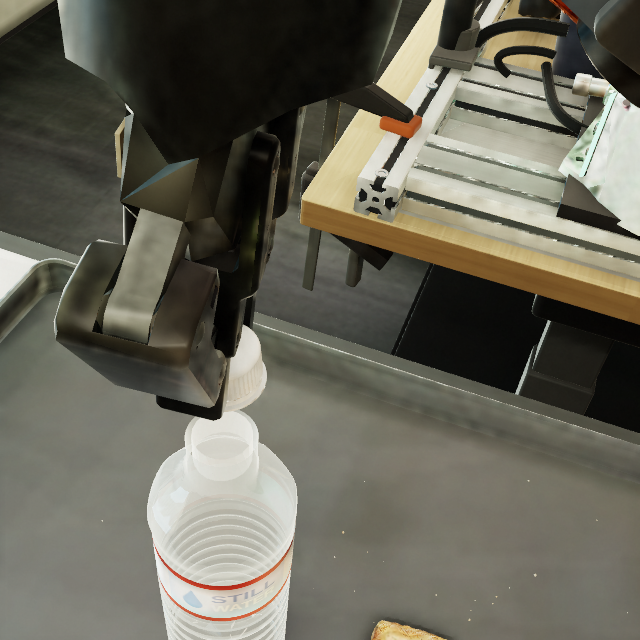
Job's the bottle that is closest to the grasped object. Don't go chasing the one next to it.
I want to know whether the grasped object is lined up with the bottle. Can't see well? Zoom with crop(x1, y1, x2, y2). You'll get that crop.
crop(120, 310, 300, 490)
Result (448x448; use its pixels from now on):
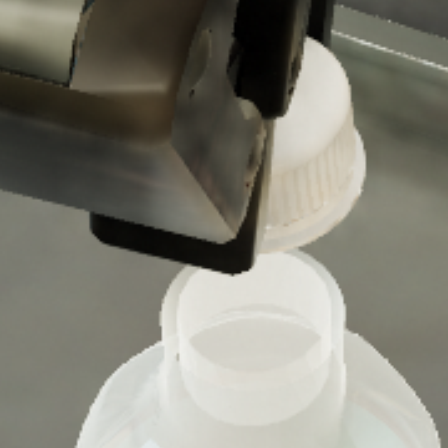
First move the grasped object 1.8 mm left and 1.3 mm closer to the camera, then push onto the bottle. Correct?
Not yet. Tilt the grasped object's top 5.7 deg right and 2.3 deg farther from the camera, pivoting on its leading end. Then make that move, and slide it straight on.
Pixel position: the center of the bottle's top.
(254, 307)
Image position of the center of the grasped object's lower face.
(265, 173)
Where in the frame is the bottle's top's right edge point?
(331, 305)
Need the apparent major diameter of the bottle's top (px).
154
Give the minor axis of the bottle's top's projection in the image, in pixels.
123
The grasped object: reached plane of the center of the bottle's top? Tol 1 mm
No
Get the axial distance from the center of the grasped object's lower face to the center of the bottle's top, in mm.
28.2
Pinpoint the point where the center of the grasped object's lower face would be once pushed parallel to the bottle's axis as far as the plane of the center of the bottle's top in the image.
(266, 300)
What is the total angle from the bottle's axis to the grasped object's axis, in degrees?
6.2
